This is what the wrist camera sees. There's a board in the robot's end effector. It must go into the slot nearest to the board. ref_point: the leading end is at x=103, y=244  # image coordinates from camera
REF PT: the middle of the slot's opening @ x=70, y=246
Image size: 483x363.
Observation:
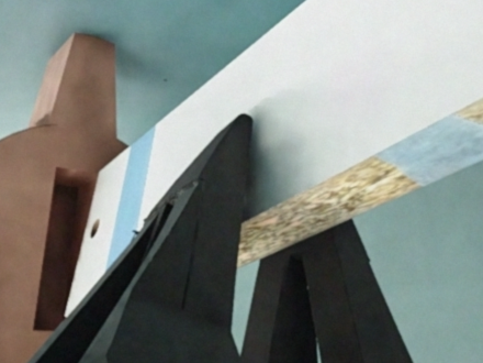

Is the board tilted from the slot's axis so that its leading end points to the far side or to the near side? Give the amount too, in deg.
5.1 degrees to the near side

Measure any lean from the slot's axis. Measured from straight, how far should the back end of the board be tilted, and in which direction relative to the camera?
5.1°, toward the camera

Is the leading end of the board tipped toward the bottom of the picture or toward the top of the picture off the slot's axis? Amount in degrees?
6.3 degrees down

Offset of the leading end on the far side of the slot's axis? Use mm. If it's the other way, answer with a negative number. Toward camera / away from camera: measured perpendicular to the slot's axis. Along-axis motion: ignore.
9.6

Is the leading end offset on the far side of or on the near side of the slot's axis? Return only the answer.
Far side

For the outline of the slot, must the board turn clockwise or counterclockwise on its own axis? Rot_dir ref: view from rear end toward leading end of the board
Counterclockwise

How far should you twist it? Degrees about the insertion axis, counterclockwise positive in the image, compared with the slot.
+10.4
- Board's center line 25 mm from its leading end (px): x=136, y=222
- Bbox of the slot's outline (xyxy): [32, 166, 101, 331]
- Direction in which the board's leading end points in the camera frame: [-0.60, 0.48, 0.64]
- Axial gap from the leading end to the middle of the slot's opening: 5.2 mm
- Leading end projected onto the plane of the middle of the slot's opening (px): x=97, y=246
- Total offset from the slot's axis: 10.3 mm
